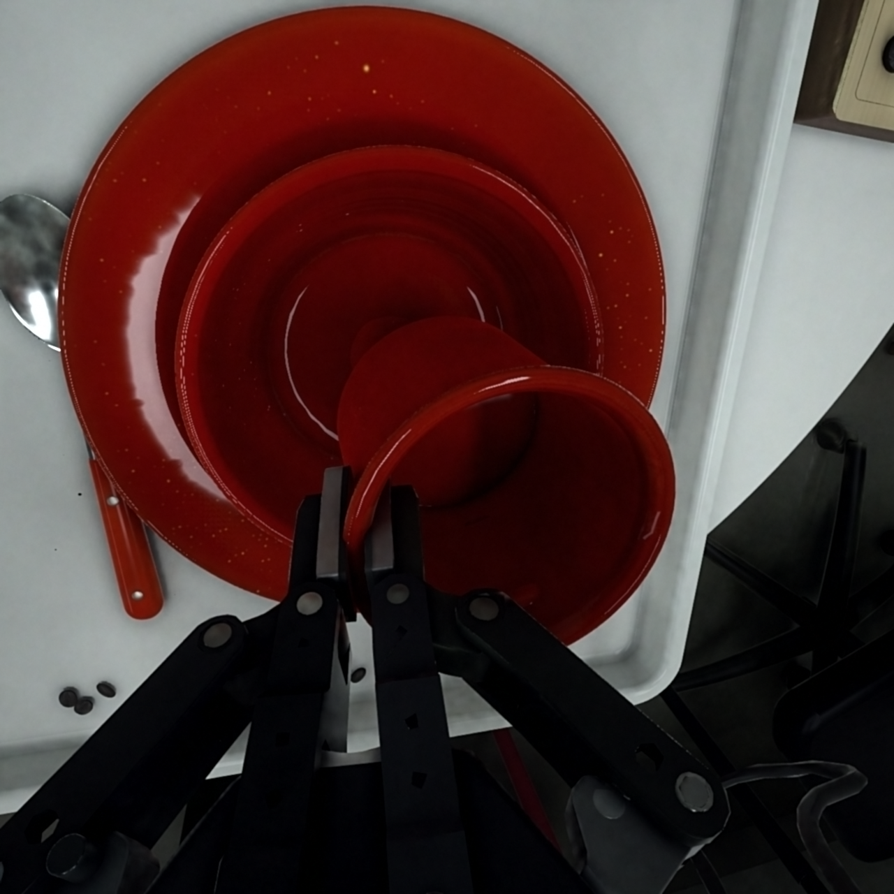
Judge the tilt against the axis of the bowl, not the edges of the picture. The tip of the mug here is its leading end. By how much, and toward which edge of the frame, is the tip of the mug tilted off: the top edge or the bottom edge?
3.3° toward the top edge
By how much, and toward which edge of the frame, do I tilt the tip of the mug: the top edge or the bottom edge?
3.3° toward the bottom edge
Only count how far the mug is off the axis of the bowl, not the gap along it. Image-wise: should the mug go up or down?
Up
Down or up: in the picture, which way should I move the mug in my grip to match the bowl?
up
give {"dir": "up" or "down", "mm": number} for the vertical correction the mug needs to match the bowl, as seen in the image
{"dir": "up", "mm": 11.0}
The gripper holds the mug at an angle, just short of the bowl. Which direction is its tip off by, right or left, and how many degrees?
Left, 2.0 degrees
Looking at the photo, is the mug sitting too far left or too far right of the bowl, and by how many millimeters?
Too far right, 11.3 mm
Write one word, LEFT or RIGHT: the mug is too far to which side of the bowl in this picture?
RIGHT
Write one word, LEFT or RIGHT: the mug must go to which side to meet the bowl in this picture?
LEFT
